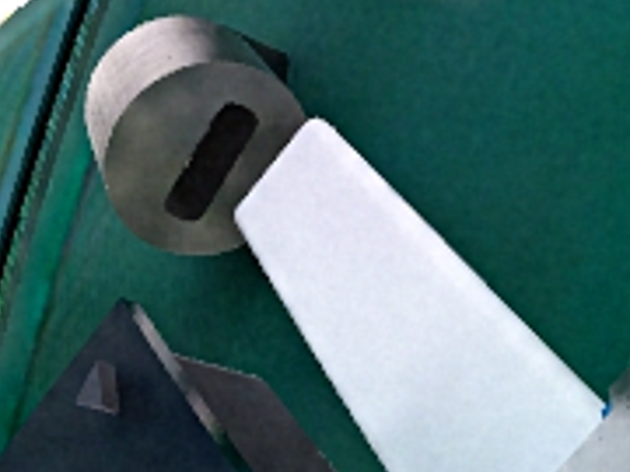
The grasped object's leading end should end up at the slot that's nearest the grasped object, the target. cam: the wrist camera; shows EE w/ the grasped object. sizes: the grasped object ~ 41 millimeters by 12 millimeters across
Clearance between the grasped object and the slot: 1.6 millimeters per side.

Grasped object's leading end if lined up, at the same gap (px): (232, 201)
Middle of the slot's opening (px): (210, 163)
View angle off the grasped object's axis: 31.2°
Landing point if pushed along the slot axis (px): (259, 140)
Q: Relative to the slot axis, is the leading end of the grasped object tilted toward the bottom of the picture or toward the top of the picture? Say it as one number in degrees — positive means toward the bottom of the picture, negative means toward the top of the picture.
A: 1.6
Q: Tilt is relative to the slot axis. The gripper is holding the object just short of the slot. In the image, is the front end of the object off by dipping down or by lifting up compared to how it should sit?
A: down
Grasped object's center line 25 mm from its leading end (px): (313, 212)
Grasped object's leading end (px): (285, 176)
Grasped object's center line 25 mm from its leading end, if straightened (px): (313, 215)
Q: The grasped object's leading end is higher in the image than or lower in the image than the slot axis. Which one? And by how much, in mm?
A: 5 mm higher
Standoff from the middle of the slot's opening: 27 mm
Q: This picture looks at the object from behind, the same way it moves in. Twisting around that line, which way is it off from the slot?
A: Clockwise.
